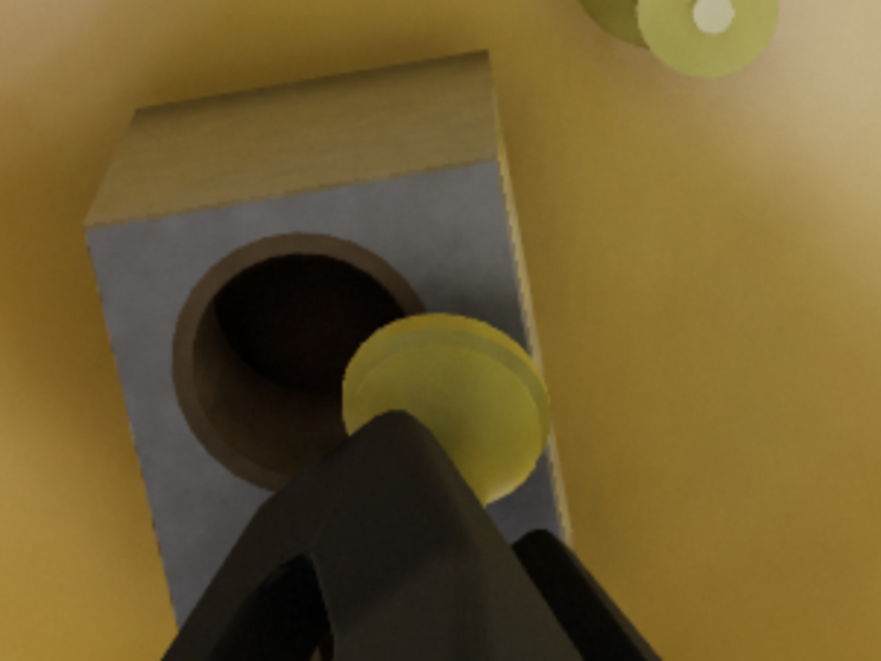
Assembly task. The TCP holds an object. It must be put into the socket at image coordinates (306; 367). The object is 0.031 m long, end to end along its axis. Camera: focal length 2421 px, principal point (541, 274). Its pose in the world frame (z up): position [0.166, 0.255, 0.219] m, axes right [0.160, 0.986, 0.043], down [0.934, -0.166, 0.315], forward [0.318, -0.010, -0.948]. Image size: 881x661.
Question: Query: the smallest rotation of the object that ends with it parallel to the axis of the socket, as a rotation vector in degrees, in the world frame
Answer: [-9, -18, 0]
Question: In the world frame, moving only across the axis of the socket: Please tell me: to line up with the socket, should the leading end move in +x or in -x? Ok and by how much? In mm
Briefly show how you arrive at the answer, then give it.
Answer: Move right ≈ -11.0 mm, along [0.24, 0.97, 0.00]
Move away from the camera ≈ 1.1 mm, along [0.97, -0.24, 0.00]
x: -11.0 × 0.24 + 1.1 × 0.97 = -1.6 mm
So: -x, 1.6 mm
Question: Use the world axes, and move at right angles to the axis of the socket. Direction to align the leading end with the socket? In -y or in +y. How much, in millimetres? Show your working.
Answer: Move right ≈ -11.0 mm, along [0.24, 0.97, 0.00]
Move away from the camera ≈ 1.1 mm, along [0.97, -0.24, 0.00]
y: -11.0 × 0.97 + 1.1 × -0.24 = -10.9 mm
So: -y, 10.9 mm
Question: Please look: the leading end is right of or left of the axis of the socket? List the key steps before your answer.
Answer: Leading end at (447, 398), socket at (306, 367)
Gap along the axis ≈ 7.6 mm
Pushed straight in, it lands at (446, 362)
Its miss has a component of 140.3 px right
Scale that way ≈ 12.7 px/mm
Offset = 140.3 / 12.7 = 11.0 mm
So: Right
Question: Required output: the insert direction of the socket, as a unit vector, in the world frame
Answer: [0.00, 0.00, -1.00]
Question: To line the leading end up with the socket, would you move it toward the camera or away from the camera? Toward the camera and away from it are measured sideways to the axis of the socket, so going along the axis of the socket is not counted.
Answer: Away
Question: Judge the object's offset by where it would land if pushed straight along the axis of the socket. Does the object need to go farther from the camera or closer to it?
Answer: Farther from the camera, by 1.1 mm.
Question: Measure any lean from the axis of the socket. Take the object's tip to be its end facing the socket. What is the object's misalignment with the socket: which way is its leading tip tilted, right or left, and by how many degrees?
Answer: Right, 4 degrees
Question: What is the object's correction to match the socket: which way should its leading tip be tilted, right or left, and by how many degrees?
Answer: Left, 4 degrees
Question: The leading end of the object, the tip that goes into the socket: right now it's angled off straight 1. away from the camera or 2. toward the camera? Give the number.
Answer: 2
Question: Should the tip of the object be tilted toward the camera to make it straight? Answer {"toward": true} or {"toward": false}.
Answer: {"toward": false}
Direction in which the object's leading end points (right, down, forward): [0.06, -0.61, 0.79]
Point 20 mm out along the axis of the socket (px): (292, 466)
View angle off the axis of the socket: 21°
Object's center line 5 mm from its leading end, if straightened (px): (447, 422)
